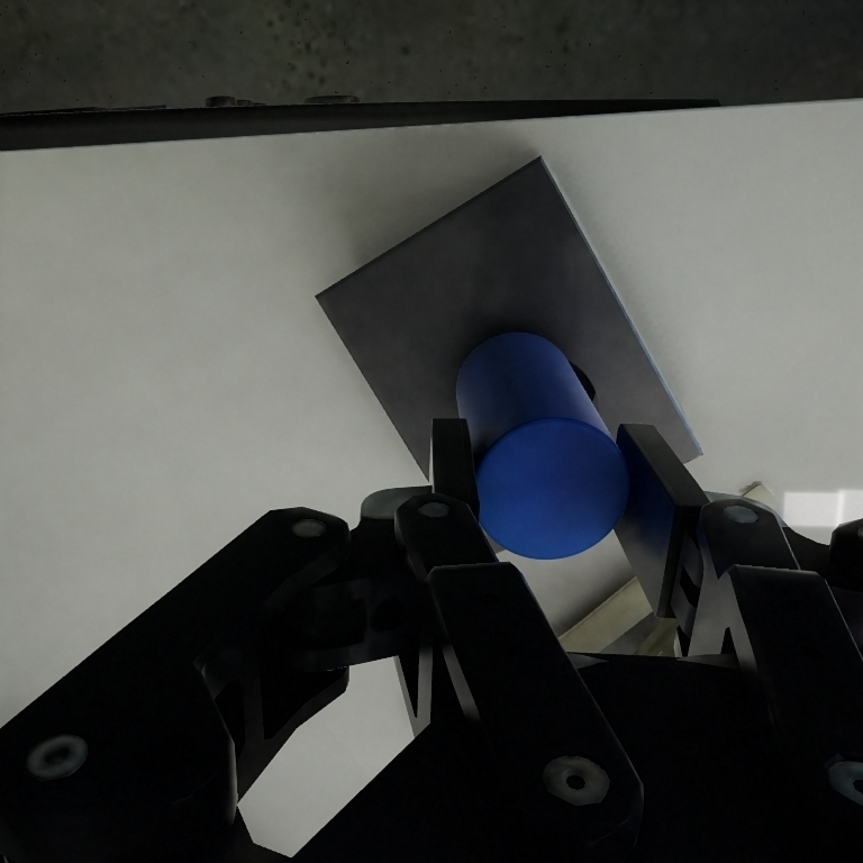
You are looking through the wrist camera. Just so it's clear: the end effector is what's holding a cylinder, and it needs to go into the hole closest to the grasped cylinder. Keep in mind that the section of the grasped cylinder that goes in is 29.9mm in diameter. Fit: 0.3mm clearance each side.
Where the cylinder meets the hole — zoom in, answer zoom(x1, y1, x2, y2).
zoom(380, 270, 670, 560)
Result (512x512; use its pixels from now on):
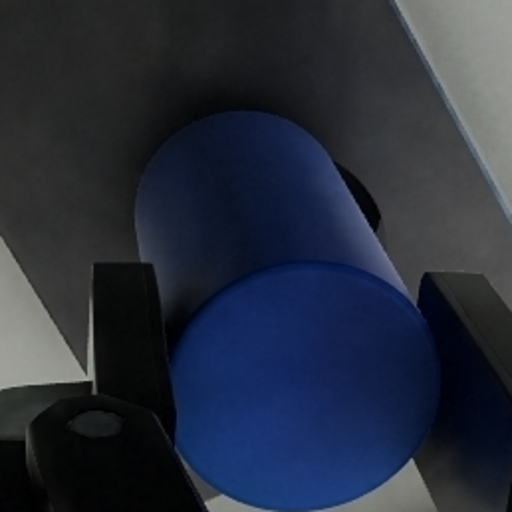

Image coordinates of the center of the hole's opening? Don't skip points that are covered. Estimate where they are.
(280, 250)

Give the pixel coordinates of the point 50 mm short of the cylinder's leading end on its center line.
(287, 357)

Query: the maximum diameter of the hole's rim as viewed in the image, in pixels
211 px

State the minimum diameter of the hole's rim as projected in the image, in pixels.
201 px

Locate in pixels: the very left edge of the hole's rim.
(175, 246)

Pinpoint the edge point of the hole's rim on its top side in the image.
(284, 147)

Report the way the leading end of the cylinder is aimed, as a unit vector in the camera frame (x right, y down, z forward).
[-0.02, -0.38, 0.93]

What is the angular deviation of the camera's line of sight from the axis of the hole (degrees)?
15 deg

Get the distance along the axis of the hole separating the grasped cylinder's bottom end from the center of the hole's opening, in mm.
3.1 mm

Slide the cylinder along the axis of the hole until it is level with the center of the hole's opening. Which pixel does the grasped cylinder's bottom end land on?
(239, 205)

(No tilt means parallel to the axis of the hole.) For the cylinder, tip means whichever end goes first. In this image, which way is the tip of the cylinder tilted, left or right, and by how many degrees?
Left, 11 degrees

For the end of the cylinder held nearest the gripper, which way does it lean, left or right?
right

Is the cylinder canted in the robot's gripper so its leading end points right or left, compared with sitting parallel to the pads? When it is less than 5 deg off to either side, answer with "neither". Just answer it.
neither

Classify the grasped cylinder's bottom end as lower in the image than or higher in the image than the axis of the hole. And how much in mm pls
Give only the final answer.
higher, 6.5 mm

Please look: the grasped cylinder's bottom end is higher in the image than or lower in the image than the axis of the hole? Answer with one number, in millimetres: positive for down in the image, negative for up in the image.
-6.5

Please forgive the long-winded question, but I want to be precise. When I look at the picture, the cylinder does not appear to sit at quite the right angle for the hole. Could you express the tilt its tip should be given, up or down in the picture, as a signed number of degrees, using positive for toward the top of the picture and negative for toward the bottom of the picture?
-5°
